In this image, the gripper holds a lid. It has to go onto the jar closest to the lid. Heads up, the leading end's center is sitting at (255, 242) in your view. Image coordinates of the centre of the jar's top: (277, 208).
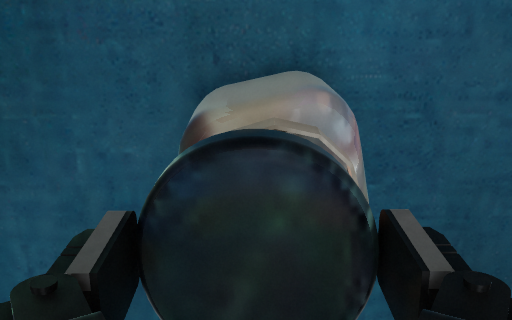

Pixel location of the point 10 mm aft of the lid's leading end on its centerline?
(255, 257)
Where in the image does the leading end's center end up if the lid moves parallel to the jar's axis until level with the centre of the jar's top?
(255, 196)
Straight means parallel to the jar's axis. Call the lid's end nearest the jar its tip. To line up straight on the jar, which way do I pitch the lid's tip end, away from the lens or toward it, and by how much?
Toward the lens, 1.7°
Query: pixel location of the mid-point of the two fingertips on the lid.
(258, 242)
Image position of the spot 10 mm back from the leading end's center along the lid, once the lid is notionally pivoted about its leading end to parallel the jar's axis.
(255, 258)
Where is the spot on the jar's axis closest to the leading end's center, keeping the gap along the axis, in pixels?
(282, 256)
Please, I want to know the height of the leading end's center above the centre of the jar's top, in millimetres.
35.5
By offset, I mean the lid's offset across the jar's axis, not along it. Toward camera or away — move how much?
5.2 mm away from the camera.
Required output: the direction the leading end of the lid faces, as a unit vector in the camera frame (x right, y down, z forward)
[0.00, -0.28, 0.96]
